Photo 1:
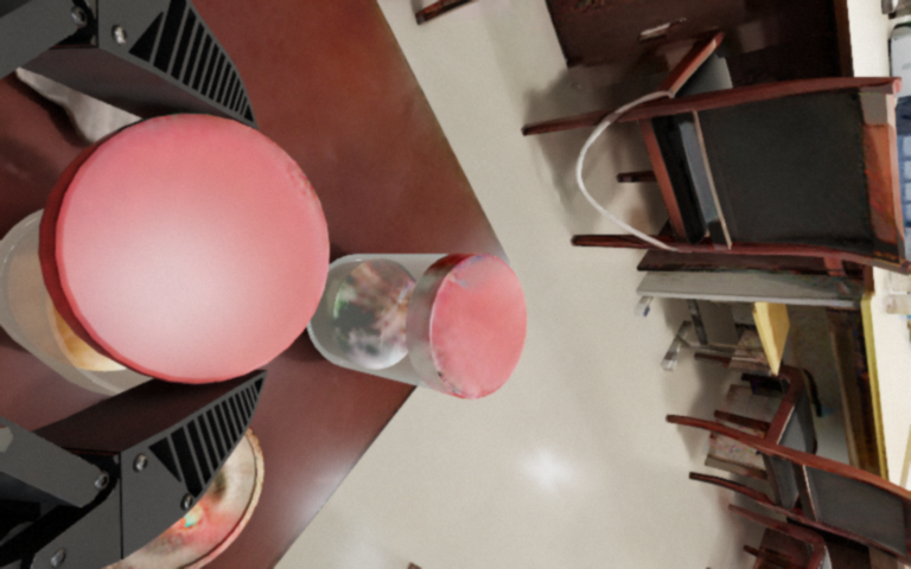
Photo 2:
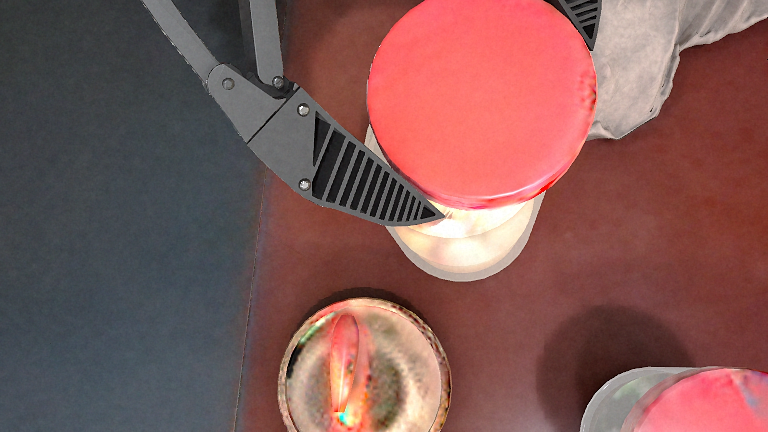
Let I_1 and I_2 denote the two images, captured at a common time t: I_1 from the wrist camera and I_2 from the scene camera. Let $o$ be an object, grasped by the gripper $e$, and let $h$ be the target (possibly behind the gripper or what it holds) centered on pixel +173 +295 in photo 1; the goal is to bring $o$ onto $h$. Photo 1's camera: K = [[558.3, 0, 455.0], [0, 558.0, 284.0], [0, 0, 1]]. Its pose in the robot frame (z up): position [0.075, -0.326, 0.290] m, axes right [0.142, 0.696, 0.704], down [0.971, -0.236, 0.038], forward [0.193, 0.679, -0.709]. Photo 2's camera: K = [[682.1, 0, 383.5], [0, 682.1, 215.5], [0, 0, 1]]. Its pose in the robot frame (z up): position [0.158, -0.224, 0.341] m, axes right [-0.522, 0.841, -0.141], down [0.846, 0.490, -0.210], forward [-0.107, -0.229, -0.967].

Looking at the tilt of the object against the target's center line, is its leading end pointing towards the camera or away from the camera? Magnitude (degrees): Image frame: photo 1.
Towards, 1°
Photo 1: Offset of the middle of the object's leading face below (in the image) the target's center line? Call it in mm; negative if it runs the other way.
-14
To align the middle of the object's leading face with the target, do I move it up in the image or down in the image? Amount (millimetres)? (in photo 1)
Down, 14 mm
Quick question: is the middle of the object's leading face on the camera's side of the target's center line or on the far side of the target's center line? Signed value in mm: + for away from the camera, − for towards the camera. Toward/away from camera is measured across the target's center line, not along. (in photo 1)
-1
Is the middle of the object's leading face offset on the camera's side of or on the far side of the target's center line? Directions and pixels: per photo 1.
Camera's side
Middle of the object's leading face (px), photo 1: (193, 250)
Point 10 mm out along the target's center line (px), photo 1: (185, 296)
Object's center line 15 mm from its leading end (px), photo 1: (215, 250)
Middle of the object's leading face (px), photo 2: (479, 105)
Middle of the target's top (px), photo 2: (452, 149)
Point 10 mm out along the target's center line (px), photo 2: (451, 140)
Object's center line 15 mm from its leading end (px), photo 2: (479, 89)
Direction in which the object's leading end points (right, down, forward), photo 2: [0.13, 0.19, 0.97]
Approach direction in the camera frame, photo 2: [0.14, 0.21, 0.97]
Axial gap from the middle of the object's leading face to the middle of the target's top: 16 mm
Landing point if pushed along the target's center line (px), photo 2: (479, 122)
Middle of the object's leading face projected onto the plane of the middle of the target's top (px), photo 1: (173, 250)
